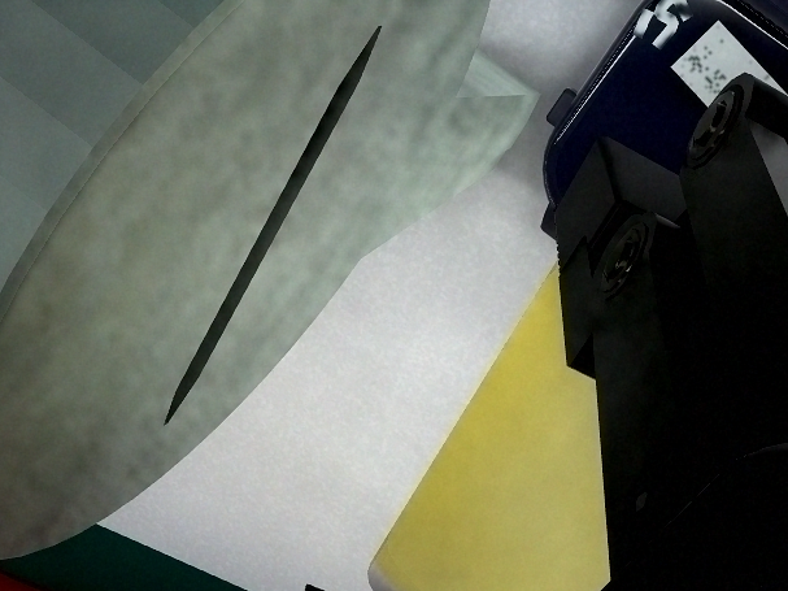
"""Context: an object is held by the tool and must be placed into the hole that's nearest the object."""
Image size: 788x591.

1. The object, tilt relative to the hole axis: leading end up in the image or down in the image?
Up
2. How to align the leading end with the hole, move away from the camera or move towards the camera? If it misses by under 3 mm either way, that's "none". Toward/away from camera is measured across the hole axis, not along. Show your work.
Leading end at (469, 405), hole at (262, 245)
Gap along the axis ≈ 27.9 mm
Pushed straight in, it lands at (264, 249)
Its miss has a component of 4.3 px away from the camera
Scale that way ≈ 2.81 px/mm
Offset = 4.3 / 2.81 = 1.5 mm
=> none
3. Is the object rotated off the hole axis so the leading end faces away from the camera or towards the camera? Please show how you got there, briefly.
If it were straight, the object would be seen about 86° from end-on
It's seen about 68° from end-on
Its rear end leans 86 - 68 = 18° towards the camera, so its leading end points away from the camera
=> Away
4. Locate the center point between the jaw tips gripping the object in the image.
(489, 441)
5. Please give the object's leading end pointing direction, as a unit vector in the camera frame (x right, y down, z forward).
[-0.68, -0.63, 0.38]
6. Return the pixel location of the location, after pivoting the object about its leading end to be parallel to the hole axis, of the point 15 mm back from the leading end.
(582, 491)
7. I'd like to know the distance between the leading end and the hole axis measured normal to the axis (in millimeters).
1.6 mm
